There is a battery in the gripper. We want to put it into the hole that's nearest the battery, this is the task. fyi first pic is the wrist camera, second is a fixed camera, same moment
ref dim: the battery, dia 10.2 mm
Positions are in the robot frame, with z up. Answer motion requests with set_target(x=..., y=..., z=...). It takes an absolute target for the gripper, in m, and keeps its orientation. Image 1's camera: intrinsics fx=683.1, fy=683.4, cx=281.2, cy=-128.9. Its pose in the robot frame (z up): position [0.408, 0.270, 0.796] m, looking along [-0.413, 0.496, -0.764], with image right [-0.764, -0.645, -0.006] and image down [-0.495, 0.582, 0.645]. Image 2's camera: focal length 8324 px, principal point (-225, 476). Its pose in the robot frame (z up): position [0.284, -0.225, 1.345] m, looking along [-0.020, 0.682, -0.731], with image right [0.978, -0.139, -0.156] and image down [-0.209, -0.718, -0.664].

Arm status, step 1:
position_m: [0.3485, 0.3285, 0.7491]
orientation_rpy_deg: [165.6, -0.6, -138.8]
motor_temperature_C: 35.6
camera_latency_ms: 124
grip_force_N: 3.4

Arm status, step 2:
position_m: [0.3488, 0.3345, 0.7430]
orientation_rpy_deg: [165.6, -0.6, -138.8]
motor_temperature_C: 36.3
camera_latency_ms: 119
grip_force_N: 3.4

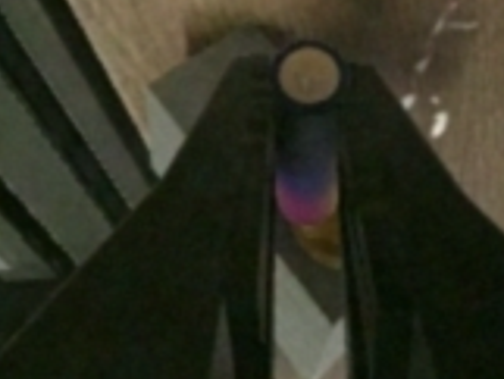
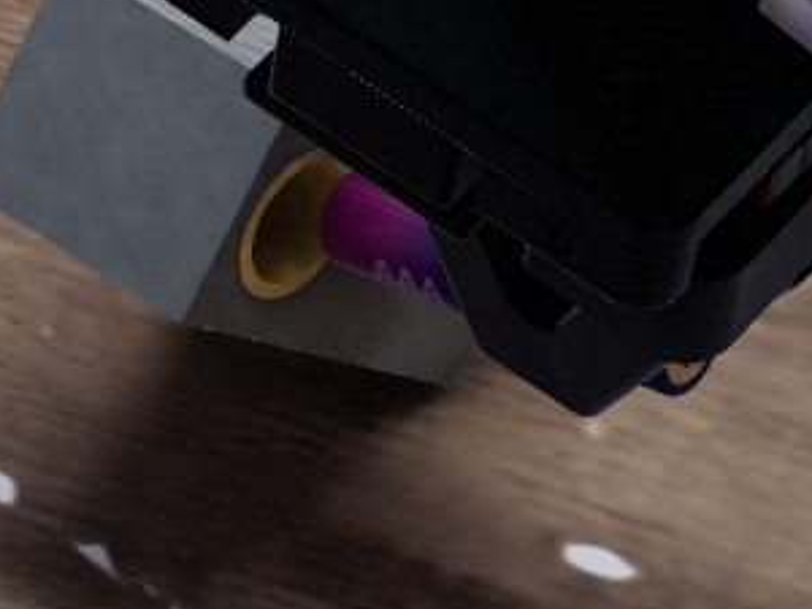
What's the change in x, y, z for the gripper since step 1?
[0.0003, 0.0060, -0.0061]
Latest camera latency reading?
119 ms
